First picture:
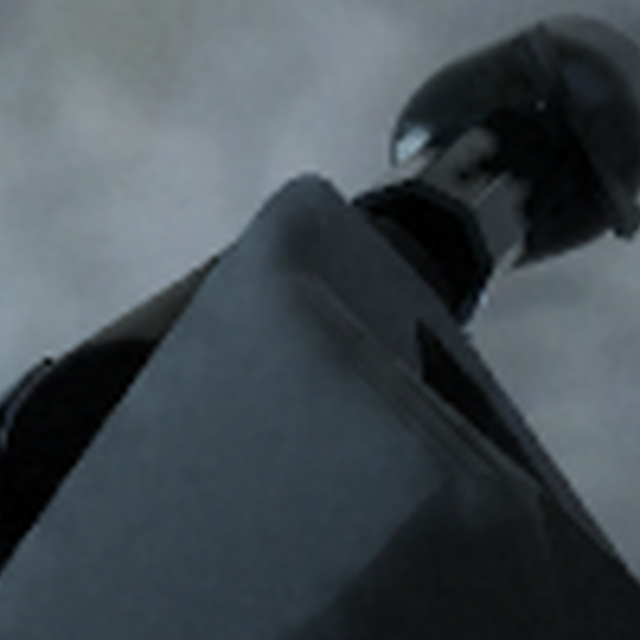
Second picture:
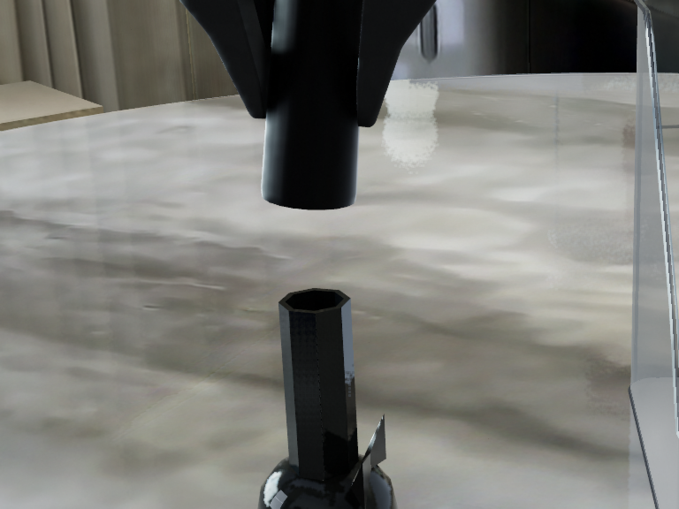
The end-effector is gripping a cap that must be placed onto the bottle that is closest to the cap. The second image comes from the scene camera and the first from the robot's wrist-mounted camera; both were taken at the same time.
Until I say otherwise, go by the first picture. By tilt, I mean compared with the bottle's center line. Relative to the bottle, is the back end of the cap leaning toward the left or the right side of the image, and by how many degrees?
Toward the right side, 4 degrees

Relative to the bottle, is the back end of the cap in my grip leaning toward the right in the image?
Yes

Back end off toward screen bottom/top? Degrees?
Toward screen top, 5°

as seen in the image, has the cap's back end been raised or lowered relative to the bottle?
it's been raised.

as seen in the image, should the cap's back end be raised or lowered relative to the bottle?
it should be lowered.
